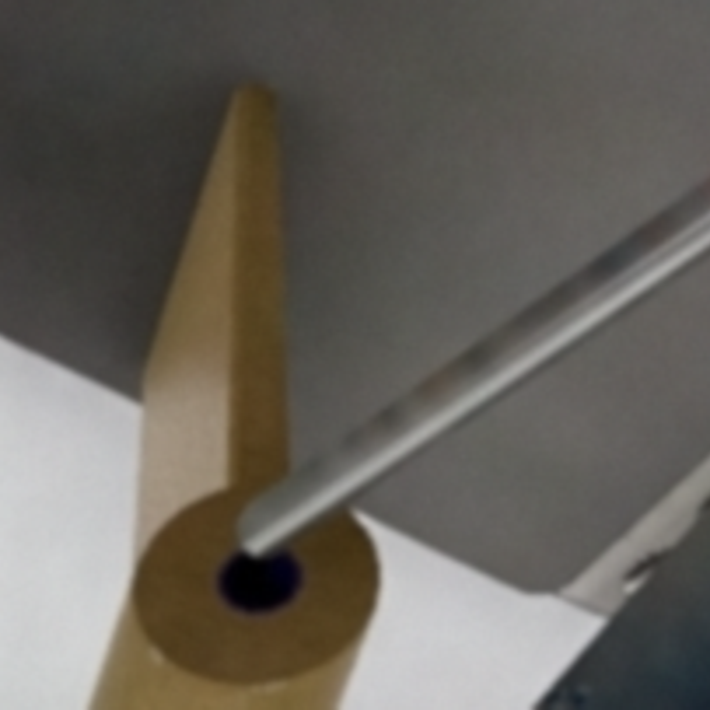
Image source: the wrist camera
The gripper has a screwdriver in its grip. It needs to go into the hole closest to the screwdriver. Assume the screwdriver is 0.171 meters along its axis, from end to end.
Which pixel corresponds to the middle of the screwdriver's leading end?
(259, 532)
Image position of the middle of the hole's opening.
(260, 579)
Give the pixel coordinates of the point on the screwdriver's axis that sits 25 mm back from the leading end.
(440, 405)
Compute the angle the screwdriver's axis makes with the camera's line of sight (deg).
32
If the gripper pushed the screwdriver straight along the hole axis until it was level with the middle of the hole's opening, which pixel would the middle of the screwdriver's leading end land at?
(239, 588)
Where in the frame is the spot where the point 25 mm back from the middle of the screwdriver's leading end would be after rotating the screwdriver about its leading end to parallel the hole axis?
(346, 286)
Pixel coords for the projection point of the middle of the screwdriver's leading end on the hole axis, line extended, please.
(280, 522)
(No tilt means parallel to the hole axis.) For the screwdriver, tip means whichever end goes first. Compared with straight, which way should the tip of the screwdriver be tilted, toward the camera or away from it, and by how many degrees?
Toward the camera, 16°
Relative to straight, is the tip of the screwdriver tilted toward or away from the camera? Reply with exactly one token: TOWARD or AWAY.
AWAY
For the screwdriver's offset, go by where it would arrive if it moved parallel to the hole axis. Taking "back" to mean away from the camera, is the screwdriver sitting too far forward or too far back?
too far forward
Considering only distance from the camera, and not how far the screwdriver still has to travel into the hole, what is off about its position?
It is too close to the camera
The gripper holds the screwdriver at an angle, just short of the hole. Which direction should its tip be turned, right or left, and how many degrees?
Right, 21 degrees
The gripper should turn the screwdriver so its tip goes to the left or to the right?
So the tip goes to the right.
